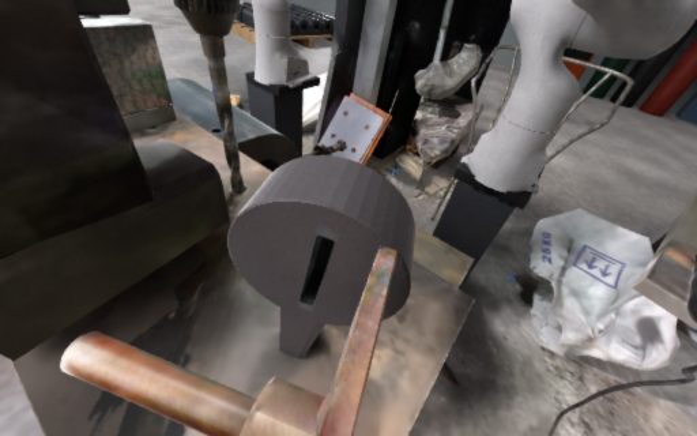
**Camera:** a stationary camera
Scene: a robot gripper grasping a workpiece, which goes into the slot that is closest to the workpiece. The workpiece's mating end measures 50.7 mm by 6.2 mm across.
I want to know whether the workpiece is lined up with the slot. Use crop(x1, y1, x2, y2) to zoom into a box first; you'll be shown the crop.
crop(170, 96, 510, 436)
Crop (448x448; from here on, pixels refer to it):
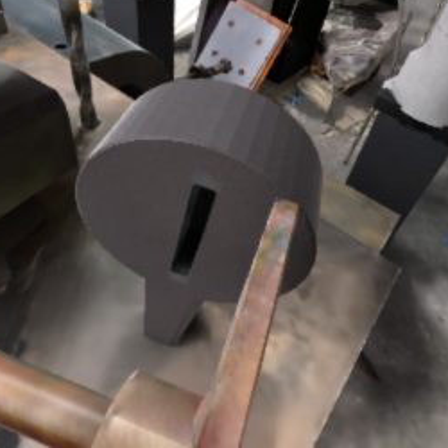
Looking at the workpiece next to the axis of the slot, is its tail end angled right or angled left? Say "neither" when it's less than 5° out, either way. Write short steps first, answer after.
Leading end at [265, 257]
30 mm back along its center line: [235, 364]
If it were straight, that would be at [242, 367]
The difference has a component of 8.3 px left
At about 4.5 px/mm, that's 8.3 / 4.5 = 1.8 mm
Its tail end leans asin(1.8 / 30) = 3° that way, so its leading end points right
Final answer: neither
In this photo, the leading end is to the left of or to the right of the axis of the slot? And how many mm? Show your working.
Leading end at [265, 257], slot at [190, 237]
Gap along the axis ≈ 9.9 mm
Pushed straight in, it lands at [271, 230]
Its miss has a component of 75.2 px right
Scale that way ≈ 3.13 px/mm
Offset = 75.2 / 3.13 = 24.0 mm
Final answer: right, 24.0 mm
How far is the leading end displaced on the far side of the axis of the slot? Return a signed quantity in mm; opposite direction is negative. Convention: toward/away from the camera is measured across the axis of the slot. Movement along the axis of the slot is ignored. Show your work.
Leading end at [265, 257], slot at [190, 237]
Gap along the axis ≈ 9.9 mm
Pushed straight in, it lands at [271, 230]
Its miss has a component of 31.4 px to the near side
Scale that way ≈ 1.9 px/mm
Offset = 31.4 / 1.9 = 16.5 mm
Final answer: -16.5
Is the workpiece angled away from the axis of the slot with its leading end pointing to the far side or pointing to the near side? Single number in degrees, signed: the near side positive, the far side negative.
-1
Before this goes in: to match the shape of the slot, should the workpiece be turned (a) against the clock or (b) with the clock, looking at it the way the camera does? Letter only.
b
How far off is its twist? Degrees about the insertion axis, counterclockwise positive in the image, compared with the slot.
+5
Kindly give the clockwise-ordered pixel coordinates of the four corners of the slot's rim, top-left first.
[193, 182], [217, 191], [187, 277], [169, 271]
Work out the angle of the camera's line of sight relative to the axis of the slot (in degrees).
56°
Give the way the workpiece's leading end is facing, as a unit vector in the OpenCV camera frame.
[0.29, -0.60, 0.74]
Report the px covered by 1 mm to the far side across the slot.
1.7
